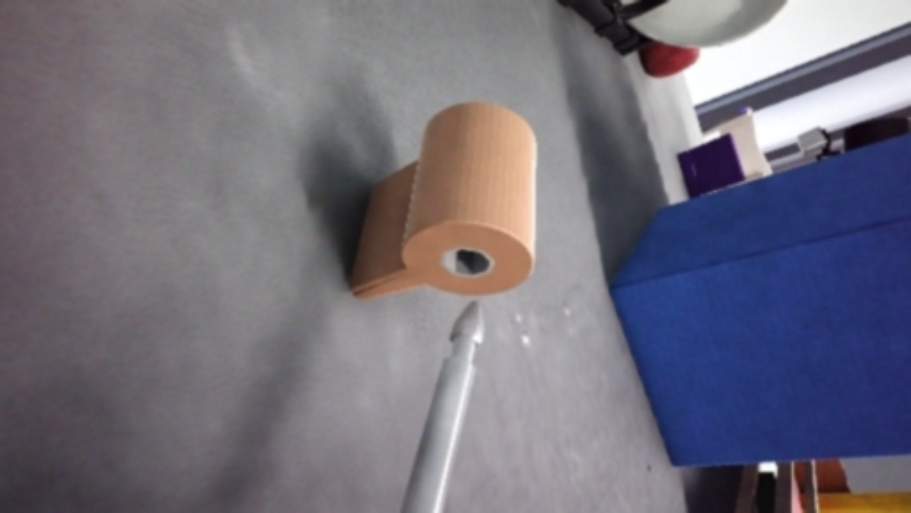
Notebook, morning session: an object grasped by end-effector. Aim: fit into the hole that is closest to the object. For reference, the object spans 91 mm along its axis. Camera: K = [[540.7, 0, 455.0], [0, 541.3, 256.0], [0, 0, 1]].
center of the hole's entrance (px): [467, 262]
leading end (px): [474, 303]
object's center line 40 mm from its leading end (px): [431, 470]
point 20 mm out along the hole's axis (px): [459, 339]
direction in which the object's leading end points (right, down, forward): [0.22, -0.70, 0.68]
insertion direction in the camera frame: [0.10, -0.83, 0.55]
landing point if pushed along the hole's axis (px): [477, 267]

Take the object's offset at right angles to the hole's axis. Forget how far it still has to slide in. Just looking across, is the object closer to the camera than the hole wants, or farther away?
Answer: farther away

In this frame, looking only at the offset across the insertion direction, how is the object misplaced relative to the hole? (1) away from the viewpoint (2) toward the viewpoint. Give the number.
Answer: 1

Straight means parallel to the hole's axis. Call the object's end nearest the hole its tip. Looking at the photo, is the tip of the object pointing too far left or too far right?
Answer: It's pointing too far right.

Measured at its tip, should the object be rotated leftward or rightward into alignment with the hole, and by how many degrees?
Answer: Leftward, 8°

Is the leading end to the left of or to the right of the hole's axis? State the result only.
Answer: right

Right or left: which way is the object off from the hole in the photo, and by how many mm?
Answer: Right, 2.7 mm

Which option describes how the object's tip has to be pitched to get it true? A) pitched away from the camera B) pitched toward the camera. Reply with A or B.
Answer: B

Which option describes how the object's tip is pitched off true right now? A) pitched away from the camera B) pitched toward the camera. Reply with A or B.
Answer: A
